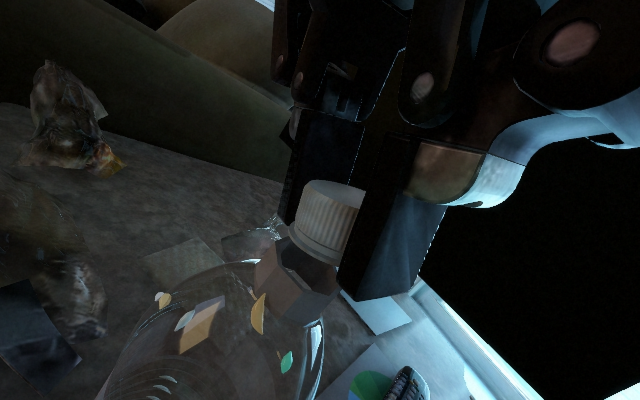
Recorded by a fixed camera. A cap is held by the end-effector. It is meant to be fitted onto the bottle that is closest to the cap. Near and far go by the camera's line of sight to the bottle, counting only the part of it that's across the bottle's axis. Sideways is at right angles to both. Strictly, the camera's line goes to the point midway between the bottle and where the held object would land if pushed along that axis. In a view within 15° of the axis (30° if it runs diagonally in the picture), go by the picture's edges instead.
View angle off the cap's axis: 67.9°
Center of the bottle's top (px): (309, 264)
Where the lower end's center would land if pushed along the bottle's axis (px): (321, 261)
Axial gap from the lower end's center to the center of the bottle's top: 8 mm
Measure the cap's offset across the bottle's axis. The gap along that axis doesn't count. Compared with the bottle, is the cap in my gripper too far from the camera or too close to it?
It's too far from the camera.
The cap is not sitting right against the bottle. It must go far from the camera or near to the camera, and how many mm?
Near to the camera, by 6 mm.
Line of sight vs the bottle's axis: 59.8°
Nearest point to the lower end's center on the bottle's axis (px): (326, 245)
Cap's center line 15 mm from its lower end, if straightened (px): (369, 206)
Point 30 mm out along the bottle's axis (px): (376, 186)
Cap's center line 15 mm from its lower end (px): (352, 197)
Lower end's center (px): (337, 243)
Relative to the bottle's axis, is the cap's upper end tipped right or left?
Left
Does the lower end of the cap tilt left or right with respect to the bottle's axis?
Right
